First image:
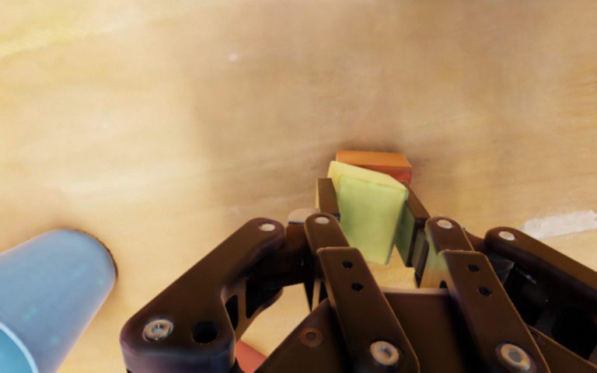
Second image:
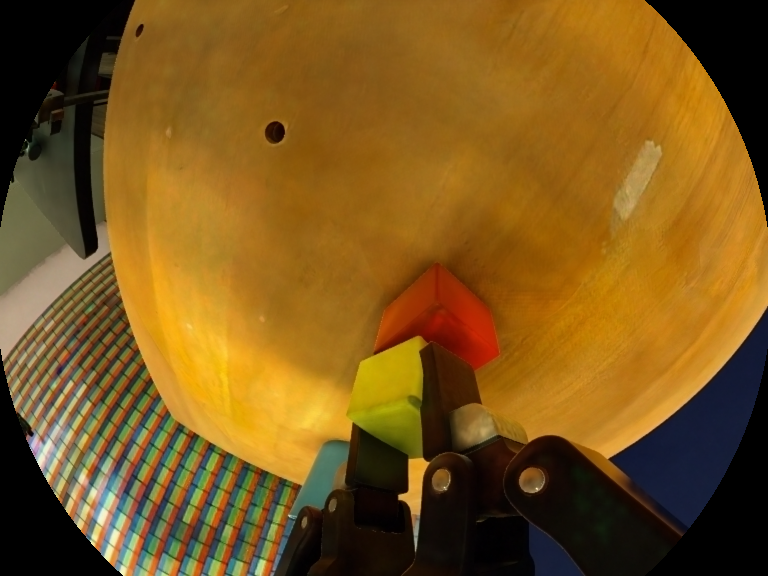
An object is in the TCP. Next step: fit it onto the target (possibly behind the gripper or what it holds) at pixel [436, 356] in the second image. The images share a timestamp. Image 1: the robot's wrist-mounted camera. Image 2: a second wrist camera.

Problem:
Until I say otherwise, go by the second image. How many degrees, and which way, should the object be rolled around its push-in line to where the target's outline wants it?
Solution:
9° counterclockwise.
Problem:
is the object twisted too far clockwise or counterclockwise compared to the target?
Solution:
clockwise
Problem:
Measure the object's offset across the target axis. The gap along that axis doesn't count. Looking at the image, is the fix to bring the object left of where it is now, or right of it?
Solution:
The fix is to bring it right.
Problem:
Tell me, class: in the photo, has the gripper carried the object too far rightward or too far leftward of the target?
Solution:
It has carried it too far leftward.
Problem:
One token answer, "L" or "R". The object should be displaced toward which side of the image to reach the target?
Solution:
R
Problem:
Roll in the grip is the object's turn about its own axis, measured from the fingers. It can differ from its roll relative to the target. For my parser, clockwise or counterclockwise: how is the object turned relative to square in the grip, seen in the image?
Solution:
clockwise
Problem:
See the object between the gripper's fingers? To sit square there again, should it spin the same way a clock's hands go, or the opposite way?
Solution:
It should spin the opposite way to a clock's hands, by 8°.
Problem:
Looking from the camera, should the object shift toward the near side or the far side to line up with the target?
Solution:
Near side
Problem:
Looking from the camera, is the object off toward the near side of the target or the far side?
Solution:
Far side
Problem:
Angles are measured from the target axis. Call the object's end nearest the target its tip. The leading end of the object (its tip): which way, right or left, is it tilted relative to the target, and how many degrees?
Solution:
Right, 5°
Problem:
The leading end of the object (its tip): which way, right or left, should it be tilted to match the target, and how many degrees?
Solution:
Left, 5°
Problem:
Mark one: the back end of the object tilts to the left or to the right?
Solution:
left
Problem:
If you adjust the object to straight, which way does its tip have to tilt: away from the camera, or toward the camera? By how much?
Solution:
Toward the camera, 3 degrees
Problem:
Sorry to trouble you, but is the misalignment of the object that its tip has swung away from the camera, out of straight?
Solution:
Yes
